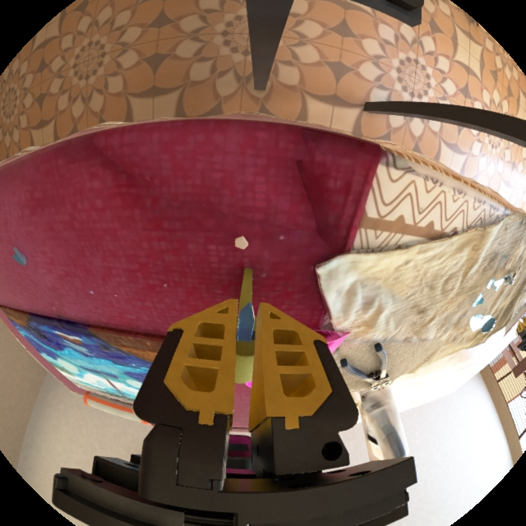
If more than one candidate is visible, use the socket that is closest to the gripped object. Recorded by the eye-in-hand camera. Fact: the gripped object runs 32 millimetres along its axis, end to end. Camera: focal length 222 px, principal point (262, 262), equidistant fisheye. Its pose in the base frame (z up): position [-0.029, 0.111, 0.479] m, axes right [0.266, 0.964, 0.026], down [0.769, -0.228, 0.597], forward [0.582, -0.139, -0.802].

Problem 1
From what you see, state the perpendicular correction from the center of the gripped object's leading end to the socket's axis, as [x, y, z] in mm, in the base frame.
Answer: [0.3, 0.6, -9.3]

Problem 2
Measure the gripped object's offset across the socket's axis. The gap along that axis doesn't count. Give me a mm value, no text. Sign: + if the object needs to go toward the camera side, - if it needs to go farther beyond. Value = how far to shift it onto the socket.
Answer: -9.3

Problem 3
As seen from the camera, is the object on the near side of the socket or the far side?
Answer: near

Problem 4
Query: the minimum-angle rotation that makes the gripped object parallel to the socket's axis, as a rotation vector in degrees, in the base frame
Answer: [-1, -1, -1]

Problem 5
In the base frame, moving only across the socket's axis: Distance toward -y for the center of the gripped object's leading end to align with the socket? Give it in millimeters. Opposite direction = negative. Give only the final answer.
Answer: -0.6

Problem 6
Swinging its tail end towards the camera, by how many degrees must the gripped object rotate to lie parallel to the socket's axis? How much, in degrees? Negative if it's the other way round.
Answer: -2

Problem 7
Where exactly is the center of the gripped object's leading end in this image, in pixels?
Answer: (244, 339)

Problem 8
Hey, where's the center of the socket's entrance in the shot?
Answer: (244, 333)

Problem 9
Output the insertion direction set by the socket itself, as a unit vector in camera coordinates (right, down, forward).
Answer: [-0.15, 0.80, 0.59]

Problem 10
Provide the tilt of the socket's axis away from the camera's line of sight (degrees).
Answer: 35

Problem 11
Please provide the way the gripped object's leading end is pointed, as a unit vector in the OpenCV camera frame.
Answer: [-0.13, 0.78, 0.61]

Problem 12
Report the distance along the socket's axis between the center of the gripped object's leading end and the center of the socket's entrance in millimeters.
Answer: 6.7 mm

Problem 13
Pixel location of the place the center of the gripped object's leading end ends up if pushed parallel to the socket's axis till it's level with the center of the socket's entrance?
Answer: (243, 345)

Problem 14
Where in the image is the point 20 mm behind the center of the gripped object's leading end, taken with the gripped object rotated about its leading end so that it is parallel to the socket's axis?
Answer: (247, 318)

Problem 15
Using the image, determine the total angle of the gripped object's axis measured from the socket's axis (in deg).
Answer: 2
